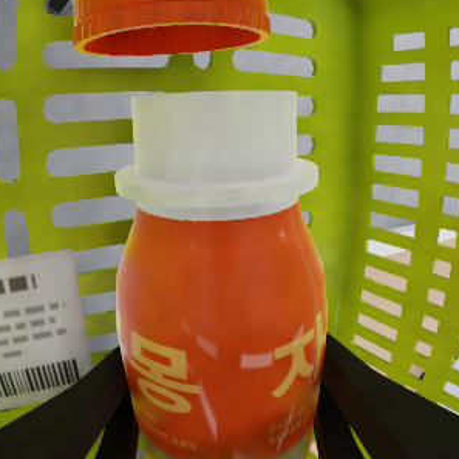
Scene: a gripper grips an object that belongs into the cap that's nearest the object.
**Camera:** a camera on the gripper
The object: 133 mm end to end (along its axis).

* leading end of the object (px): (213, 93)
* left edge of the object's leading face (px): (132, 97)
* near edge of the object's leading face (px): (218, 91)
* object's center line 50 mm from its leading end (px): (221, 308)
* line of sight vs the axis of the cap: 81°
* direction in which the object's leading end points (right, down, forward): [-0.03, -0.97, -0.25]
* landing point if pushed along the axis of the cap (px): (211, 42)
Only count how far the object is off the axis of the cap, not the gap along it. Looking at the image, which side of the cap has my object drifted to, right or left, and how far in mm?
Right, 8 mm
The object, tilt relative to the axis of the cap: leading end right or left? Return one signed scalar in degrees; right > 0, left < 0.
+1
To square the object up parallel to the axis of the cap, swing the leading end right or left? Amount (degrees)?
left, 1°
